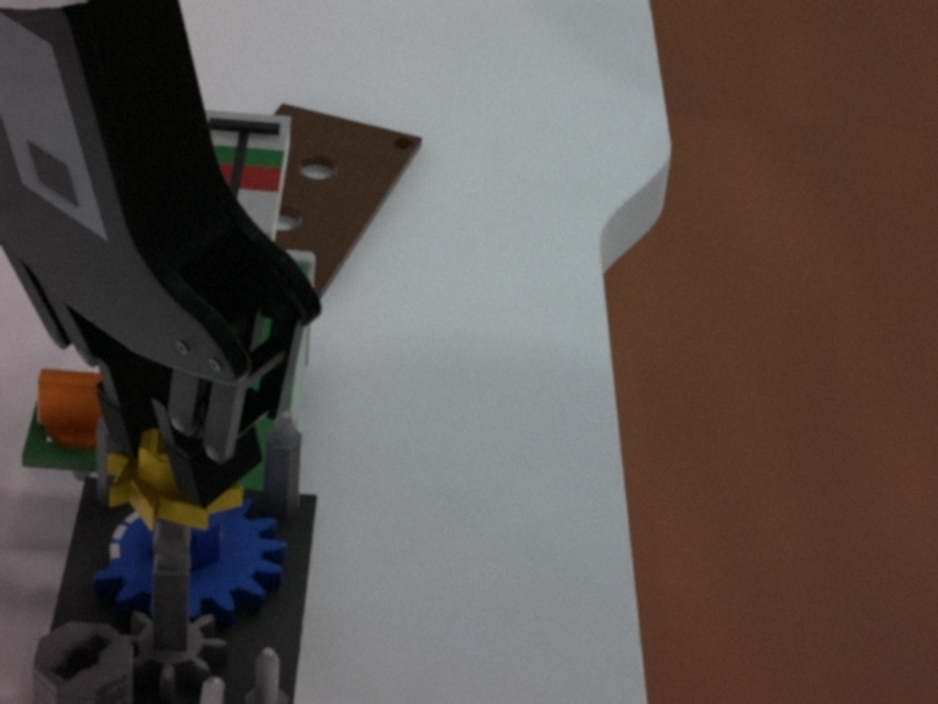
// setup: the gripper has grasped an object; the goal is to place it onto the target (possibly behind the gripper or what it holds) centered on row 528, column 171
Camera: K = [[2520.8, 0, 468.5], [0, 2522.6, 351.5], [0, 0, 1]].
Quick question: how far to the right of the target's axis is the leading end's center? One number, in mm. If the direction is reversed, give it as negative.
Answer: 0
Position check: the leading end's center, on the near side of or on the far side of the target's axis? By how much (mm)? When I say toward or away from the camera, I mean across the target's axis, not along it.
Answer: 0 mm
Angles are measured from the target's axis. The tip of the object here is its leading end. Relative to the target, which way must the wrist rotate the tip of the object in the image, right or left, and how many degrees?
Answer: Right, 2 degrees
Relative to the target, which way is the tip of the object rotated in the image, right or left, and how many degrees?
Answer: Left, 2 degrees
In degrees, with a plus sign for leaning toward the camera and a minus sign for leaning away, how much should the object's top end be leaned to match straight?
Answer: +3°
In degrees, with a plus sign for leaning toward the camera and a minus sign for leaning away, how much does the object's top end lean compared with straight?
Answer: -3°
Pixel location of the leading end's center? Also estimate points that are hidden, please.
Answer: (174, 490)
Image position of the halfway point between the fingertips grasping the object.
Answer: (187, 452)
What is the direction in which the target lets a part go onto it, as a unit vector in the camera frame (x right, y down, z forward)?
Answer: [-0.08, 0.79, 0.60]
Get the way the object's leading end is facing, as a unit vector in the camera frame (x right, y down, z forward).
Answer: [-0.12, 0.82, 0.56]
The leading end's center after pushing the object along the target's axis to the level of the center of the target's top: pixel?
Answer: (173, 528)
